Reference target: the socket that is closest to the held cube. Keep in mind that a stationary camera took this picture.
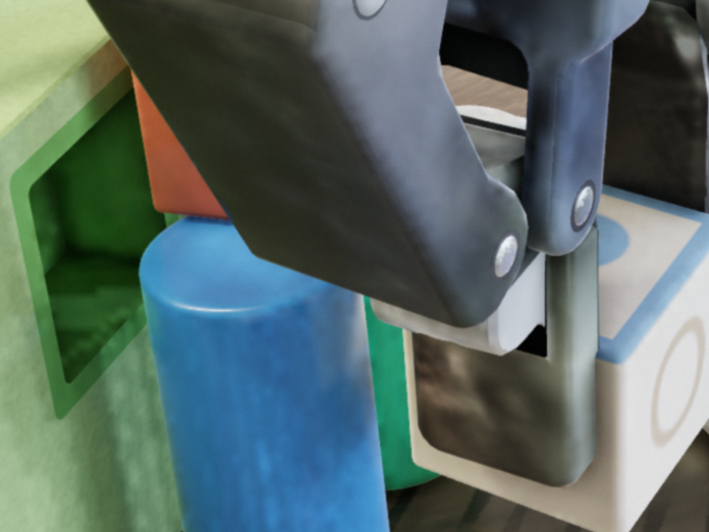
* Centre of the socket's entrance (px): (104, 231)
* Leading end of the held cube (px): (461, 310)
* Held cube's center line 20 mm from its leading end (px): (600, 356)
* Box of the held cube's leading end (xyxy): [395, 152, 520, 467]
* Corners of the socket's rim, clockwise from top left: (27, 189), (142, 78), (173, 268), (66, 387)
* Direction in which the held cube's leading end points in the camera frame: [-0.82, -0.28, 0.50]
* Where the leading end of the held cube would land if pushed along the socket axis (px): (117, 255)
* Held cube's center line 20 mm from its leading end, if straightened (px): (609, 333)
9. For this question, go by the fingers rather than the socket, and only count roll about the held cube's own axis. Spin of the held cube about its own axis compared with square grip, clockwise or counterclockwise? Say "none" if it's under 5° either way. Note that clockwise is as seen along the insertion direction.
none
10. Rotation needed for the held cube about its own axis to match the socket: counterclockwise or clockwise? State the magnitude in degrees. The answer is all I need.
6° clockwise
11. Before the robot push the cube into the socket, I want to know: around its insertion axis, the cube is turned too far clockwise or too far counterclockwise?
Too far counterclockwise
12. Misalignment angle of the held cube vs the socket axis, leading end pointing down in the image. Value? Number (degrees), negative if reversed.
-9
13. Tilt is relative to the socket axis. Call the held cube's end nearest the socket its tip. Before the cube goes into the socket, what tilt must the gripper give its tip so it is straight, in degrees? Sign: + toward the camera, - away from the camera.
+3°
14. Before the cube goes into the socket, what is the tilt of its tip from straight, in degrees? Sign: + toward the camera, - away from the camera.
-3°
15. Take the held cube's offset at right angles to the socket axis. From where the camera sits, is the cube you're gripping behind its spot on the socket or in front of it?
Behind
